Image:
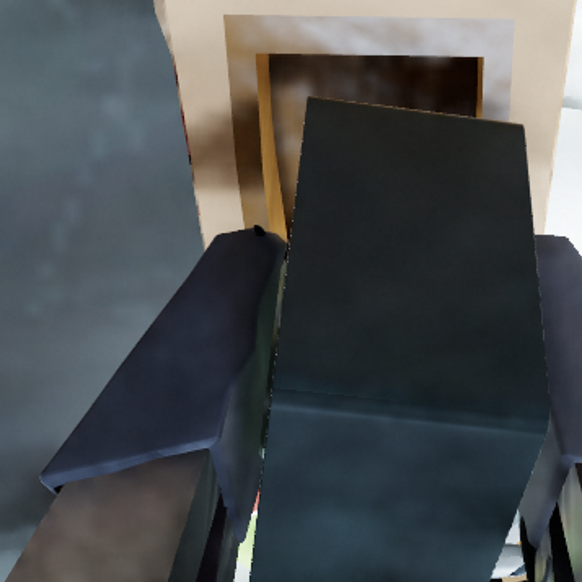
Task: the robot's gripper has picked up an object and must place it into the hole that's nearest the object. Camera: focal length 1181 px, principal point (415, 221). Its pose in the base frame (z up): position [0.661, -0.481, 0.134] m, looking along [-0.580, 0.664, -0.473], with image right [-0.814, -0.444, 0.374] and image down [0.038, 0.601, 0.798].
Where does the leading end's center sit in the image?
(389, 236)

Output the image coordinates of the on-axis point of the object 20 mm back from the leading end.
(384, 384)

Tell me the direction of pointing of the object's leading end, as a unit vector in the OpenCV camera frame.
[0.01, -0.69, 0.73]

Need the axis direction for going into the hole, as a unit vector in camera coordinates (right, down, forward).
[0.00, -0.72, 0.69]

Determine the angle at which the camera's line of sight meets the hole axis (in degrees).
45 deg

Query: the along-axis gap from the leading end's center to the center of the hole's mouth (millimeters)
5 mm

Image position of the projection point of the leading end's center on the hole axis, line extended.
(370, 226)

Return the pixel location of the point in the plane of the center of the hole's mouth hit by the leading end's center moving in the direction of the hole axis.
(390, 204)

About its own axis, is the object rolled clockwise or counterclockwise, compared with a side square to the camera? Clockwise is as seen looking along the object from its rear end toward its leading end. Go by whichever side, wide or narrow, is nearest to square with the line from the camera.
Clockwise

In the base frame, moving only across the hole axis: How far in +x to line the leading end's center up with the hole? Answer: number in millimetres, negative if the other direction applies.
2

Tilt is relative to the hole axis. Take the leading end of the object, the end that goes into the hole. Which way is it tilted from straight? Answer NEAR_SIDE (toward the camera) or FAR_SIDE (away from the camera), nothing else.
FAR_SIDE

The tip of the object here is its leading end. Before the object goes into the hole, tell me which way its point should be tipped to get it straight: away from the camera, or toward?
Toward

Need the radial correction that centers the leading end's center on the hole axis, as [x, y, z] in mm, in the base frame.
[2.3, -0.6, -1.1]

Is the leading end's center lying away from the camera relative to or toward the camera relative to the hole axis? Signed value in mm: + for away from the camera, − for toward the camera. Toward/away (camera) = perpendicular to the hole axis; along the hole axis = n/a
2

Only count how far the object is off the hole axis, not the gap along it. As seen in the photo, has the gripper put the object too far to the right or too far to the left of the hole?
It has put it too far to the right.

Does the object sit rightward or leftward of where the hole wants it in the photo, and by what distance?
Rightward, 2 mm

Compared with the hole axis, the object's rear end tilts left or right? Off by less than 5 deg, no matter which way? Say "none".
none

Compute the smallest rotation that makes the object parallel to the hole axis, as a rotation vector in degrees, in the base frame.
[-2, -2, 1]

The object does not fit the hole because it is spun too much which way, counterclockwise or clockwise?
clockwise

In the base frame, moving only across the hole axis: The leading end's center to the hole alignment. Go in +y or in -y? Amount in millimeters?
-y, 1 mm

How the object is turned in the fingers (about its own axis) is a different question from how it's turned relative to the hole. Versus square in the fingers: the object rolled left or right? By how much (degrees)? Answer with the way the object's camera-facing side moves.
Right, 7 deg
